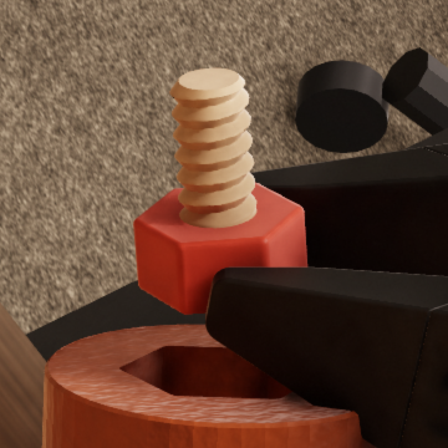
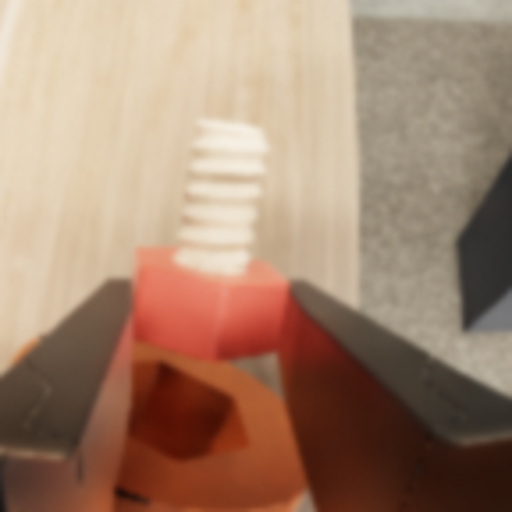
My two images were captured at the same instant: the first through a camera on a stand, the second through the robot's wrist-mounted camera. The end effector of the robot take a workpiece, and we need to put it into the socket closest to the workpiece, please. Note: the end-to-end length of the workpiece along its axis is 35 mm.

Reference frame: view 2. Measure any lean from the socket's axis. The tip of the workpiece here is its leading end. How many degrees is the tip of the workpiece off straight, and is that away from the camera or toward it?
4°, toward the camera
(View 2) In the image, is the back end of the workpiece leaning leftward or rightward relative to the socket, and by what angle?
Leftward, 10°
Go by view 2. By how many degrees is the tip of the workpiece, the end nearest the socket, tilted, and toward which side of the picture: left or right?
10° to the right
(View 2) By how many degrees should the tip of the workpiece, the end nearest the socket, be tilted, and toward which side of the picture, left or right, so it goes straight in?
10° to the left
